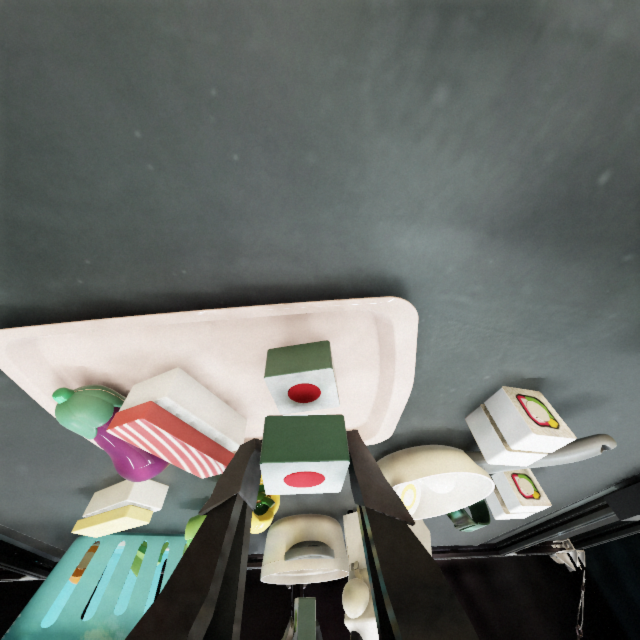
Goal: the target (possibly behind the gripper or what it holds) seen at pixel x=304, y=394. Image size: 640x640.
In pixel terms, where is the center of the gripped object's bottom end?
[304, 433]

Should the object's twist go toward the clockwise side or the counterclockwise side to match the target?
counterclockwise

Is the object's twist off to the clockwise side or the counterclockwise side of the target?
clockwise

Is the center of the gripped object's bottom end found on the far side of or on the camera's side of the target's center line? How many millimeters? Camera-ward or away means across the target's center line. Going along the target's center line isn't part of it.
far side, 2.9 mm

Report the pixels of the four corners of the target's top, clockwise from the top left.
[262, 378], [333, 367], [340, 407], [280, 415]

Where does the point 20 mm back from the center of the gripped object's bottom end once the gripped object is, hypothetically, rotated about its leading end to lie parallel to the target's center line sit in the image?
[304, 476]

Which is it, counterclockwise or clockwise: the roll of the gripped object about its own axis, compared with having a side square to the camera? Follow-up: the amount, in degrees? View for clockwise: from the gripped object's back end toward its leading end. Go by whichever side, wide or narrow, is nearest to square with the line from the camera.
clockwise, 1 deg

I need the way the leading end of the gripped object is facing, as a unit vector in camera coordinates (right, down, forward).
[-0.05, -0.65, 0.76]

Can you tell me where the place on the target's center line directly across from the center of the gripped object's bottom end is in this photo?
[304, 430]

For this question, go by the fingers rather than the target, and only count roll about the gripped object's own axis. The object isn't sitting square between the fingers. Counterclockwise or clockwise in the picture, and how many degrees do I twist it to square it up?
Counterclockwise, 7°

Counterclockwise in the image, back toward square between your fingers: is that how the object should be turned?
Yes

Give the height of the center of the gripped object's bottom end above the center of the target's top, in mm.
21.3 mm

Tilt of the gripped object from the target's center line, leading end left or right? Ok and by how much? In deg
0 deg

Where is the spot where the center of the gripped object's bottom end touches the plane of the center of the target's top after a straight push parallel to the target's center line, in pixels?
[303, 397]

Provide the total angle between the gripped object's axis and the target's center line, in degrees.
0 deg
